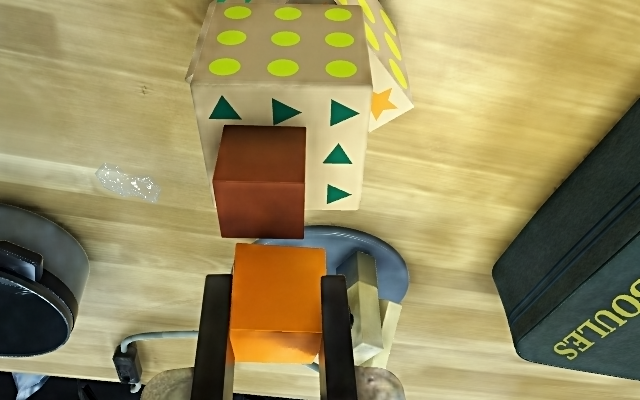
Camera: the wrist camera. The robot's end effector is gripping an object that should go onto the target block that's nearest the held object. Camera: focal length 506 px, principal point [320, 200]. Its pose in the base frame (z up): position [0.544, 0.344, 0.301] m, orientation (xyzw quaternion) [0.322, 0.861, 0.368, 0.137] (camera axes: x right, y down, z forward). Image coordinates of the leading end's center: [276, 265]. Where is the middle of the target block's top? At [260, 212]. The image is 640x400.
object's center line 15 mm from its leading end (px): [275, 312]
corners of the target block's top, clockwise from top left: [211, 181], [305, 183], [304, 240], [220, 238]
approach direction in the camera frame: [0.00, -0.72, 0.69]
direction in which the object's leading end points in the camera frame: [-0.03, -0.82, 0.58]
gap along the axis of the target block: 8.3 mm
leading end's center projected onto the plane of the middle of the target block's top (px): [277, 244]
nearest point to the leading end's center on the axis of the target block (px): [258, 234]
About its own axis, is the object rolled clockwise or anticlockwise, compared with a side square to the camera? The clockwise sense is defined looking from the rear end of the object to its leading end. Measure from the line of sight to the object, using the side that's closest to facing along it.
clockwise
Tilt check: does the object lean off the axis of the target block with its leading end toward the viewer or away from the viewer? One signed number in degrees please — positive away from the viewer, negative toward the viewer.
-8
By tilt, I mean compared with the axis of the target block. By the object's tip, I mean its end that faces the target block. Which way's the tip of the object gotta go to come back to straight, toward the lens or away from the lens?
Away
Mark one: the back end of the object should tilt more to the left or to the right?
left
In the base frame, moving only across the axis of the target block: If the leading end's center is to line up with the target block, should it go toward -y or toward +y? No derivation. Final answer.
-y
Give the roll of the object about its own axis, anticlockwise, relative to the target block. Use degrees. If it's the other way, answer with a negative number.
-8
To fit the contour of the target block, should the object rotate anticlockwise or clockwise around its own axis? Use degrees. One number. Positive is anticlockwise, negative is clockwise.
8
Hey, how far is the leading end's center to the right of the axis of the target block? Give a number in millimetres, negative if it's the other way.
6.0
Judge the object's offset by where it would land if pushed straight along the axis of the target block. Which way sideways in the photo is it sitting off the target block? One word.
right
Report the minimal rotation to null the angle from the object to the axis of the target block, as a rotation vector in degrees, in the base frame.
[8, -4, 0]
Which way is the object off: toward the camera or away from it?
Away from the camera, 14.1 mm.
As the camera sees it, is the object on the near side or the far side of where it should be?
the far side
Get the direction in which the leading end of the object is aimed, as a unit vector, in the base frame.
[-0.07, -0.13, -0.99]
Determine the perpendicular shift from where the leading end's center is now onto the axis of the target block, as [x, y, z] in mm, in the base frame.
[-6.5, -13.8, 0.0]
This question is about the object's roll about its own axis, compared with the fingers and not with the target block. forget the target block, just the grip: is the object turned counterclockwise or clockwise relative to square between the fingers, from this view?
clockwise
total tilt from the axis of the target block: 9°
